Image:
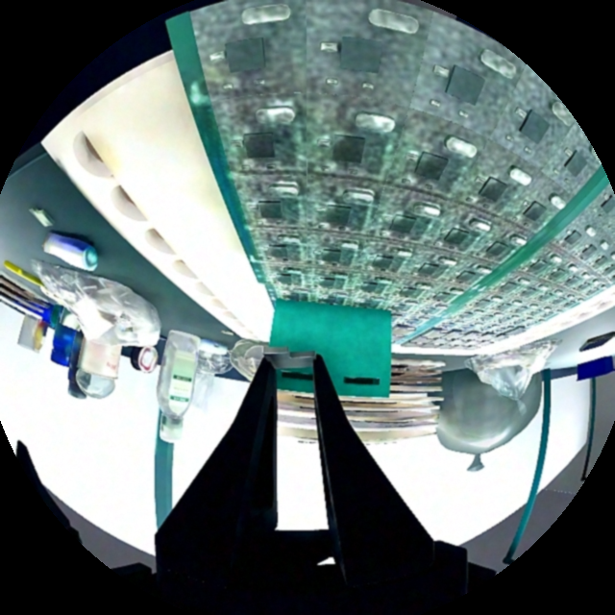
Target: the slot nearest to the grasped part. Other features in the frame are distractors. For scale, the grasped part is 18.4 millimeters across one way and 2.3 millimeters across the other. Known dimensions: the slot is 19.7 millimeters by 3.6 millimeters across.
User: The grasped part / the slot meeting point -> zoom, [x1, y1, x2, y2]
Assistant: [240, 310, 340, 410]
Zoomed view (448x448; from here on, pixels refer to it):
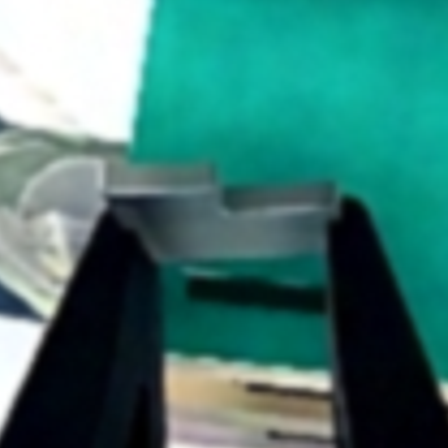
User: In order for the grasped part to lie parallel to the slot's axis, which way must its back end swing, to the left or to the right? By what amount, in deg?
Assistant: right, 2°
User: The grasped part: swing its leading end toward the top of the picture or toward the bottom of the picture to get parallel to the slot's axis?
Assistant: up
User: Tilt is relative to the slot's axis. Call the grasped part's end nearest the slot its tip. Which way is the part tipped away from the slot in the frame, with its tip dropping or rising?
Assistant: dropping
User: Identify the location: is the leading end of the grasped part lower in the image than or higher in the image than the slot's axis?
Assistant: higher
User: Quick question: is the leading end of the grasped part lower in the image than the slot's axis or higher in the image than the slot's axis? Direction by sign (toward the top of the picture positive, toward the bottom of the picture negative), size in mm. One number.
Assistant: 3.2
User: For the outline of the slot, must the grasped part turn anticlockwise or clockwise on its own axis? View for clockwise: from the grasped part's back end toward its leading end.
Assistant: clockwise
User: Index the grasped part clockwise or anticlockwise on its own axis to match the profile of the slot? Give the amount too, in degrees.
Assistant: clockwise, 9°
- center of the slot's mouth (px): (261, 292)
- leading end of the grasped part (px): (239, 247)
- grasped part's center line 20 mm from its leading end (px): (219, 175)
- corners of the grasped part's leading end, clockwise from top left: (142, 239), (336, 230), (338, 254), (142, 263)
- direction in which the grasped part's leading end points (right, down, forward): [0.02, 0.51, 0.86]
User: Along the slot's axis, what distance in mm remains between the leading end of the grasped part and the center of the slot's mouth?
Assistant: Hard to tell when looking along the axis: roughly 12 to 25 mm. A side view would settle it.
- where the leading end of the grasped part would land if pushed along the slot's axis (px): (248, 265)
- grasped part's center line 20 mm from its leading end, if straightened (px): (227, 223)
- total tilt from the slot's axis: 11°
